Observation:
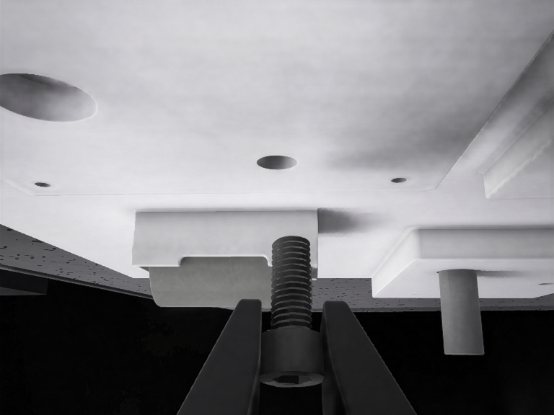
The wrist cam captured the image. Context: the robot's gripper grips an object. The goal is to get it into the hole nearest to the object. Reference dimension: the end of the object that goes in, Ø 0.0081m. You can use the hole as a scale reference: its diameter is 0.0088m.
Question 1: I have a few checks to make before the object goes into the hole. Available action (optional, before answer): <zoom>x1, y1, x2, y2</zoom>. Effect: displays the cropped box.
<zoom>140, 120, 430, 410</zoom>
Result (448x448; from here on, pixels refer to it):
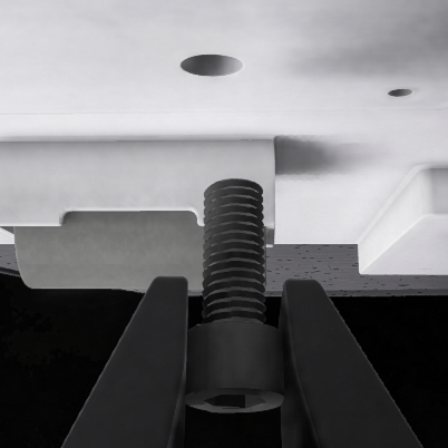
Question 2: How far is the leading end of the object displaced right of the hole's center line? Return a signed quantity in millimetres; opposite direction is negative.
3.1
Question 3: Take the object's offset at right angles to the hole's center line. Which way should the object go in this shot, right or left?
It should go left.
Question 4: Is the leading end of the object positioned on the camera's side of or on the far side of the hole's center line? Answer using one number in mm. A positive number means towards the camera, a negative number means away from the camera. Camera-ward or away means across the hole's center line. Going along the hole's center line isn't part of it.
0.3
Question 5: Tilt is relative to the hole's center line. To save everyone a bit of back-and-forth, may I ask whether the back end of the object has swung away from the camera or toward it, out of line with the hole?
Toward
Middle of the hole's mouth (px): (211, 66)
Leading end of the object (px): (233, 191)
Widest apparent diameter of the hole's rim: 61 px
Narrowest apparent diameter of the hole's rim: 22 px
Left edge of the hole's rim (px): (181, 66)
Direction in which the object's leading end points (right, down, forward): [0.01, -0.86, 0.52]
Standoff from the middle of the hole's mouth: 18.4 mm
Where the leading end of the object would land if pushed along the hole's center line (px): (233, 65)
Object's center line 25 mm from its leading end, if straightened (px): (233, 380)
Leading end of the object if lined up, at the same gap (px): (210, 191)
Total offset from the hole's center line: 3.1 mm
